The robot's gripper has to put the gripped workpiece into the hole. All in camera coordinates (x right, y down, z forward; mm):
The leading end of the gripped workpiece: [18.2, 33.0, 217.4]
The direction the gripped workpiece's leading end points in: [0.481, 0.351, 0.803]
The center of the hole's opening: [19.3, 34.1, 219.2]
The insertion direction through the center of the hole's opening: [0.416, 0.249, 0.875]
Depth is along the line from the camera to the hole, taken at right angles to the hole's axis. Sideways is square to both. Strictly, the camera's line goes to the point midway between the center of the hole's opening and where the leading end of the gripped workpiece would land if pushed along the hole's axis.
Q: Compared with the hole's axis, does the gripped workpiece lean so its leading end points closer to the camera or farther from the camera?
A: closer

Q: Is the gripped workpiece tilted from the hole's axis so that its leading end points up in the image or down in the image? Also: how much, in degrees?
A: down, 5°

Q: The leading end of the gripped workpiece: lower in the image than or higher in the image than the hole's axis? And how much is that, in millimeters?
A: higher, 0.5 mm
